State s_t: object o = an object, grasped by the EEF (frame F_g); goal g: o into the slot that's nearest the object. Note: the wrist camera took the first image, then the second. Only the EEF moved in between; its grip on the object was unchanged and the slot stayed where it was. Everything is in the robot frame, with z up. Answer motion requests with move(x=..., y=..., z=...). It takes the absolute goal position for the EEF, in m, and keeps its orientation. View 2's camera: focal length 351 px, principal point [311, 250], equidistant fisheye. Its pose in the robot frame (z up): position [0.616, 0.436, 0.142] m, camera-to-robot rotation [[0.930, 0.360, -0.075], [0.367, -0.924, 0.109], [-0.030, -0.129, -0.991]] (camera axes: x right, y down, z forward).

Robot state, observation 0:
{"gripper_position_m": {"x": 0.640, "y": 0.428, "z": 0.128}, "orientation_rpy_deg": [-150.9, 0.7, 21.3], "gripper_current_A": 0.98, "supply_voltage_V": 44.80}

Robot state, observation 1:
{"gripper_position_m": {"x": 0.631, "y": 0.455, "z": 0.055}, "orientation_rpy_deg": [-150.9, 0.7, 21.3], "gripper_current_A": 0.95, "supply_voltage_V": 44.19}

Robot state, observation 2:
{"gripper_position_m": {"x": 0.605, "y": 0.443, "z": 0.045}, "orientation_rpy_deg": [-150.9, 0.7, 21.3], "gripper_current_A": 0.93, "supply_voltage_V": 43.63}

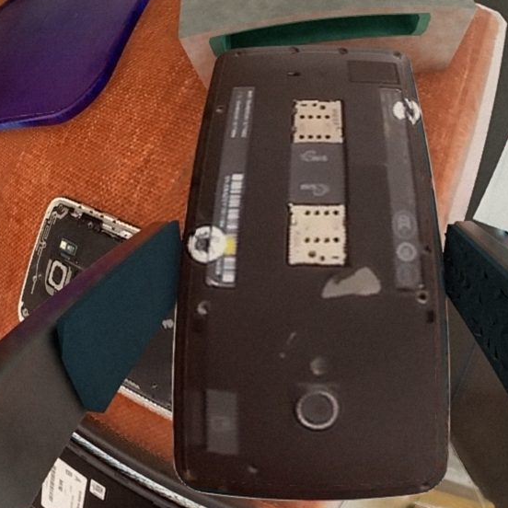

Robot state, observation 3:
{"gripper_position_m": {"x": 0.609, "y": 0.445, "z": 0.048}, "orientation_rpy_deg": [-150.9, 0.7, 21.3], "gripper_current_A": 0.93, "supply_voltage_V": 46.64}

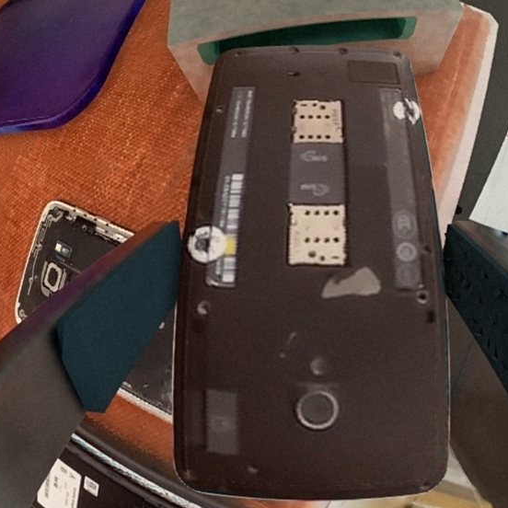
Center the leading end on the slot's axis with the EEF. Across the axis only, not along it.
move(x=0.609, y=0.445, z=0.050)
